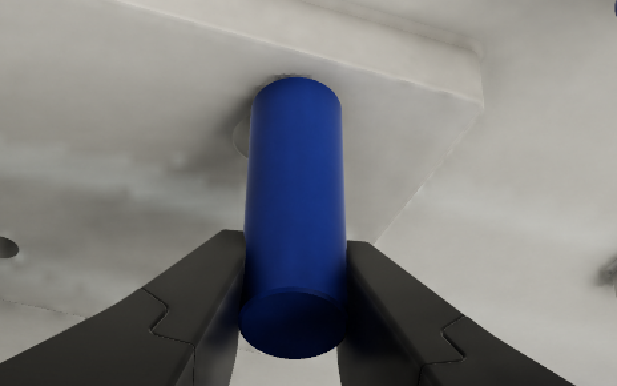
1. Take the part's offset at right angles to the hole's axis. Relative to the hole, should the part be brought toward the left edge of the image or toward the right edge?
It should be brought toward the left edge.
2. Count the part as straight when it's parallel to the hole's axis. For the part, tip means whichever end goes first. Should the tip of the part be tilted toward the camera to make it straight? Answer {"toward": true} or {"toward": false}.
{"toward": true}
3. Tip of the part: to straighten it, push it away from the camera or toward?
Toward
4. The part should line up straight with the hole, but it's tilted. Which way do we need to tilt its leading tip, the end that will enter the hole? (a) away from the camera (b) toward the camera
b
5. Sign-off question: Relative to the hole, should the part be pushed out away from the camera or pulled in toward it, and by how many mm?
Out away from the camera, 10.9 mm
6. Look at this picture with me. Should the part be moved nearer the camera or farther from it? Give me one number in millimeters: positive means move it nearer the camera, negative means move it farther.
-10.9 mm
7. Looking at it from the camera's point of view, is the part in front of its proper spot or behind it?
front
